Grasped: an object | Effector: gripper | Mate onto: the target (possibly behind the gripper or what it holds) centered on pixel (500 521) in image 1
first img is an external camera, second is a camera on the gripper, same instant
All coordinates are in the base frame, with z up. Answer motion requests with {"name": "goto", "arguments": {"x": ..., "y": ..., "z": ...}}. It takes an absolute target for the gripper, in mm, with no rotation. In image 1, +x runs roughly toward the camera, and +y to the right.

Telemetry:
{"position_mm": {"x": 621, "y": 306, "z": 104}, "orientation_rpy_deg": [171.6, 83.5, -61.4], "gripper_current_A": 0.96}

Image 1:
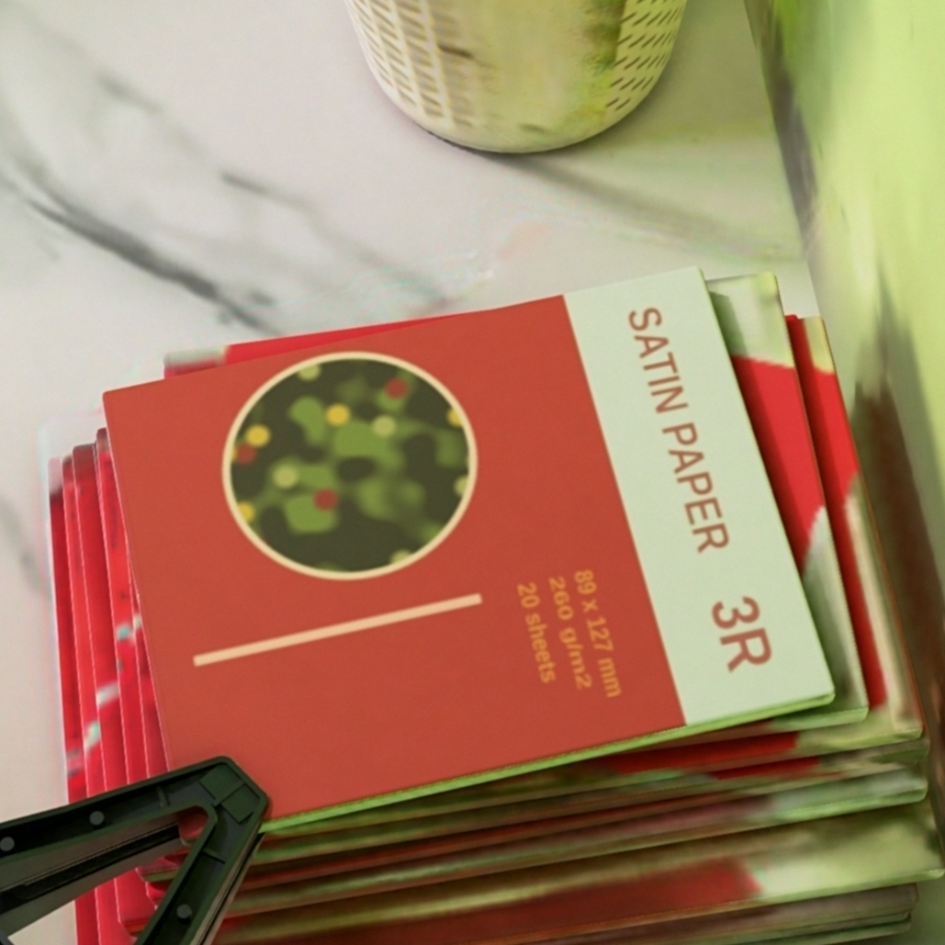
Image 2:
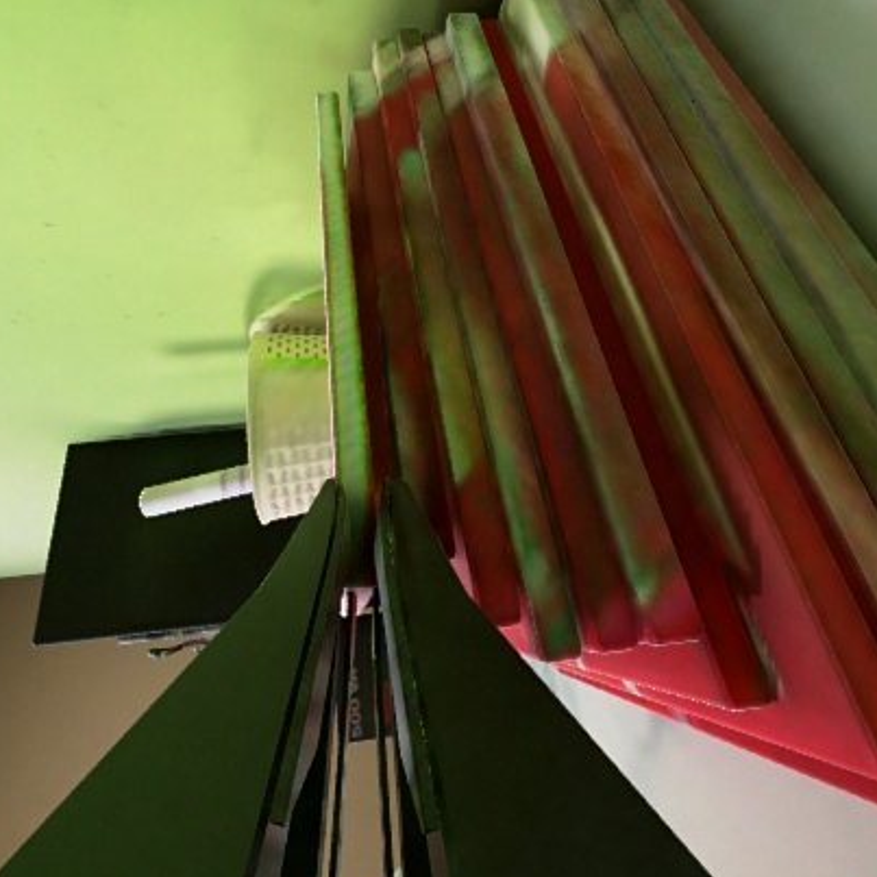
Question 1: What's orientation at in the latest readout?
[171.6, 83.5, -61.4]
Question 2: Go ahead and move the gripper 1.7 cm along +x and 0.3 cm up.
{"name": "goto", "arguments": {"x": 638, "y": 306, "z": 107}}
